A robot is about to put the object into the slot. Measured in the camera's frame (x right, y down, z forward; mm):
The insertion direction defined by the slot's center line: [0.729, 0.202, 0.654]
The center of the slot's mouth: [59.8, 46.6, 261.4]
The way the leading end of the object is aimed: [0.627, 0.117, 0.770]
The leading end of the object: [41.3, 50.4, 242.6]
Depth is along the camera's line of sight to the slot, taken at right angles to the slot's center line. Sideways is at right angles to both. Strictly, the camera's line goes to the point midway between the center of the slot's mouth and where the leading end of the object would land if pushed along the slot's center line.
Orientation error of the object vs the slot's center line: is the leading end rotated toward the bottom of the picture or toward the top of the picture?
up
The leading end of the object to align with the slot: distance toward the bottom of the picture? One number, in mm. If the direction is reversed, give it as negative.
-9.1
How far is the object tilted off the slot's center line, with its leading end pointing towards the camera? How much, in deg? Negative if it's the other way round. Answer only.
-9
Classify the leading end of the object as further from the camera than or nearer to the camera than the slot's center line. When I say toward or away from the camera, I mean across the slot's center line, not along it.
nearer
